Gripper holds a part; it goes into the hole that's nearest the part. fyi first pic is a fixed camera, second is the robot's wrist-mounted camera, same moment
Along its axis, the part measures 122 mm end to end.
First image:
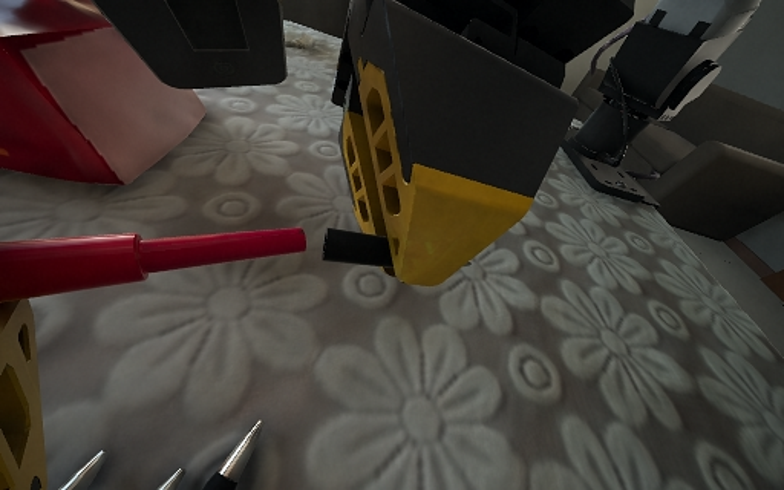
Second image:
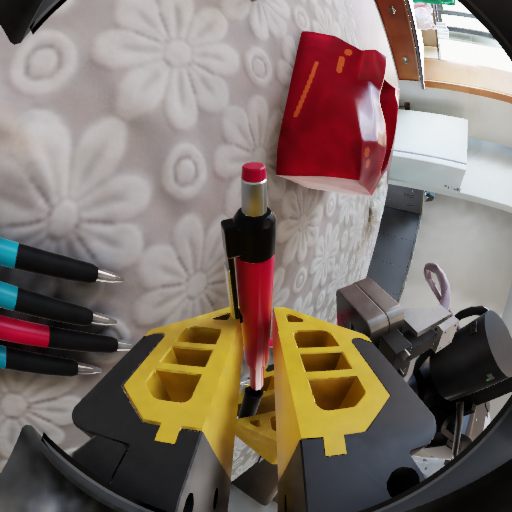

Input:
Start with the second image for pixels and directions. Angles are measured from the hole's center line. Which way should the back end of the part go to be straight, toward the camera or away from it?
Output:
Away from the camera, by 21°.
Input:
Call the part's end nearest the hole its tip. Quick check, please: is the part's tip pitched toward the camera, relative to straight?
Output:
No
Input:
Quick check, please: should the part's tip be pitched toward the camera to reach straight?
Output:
Yes
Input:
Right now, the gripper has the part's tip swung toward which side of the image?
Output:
Right
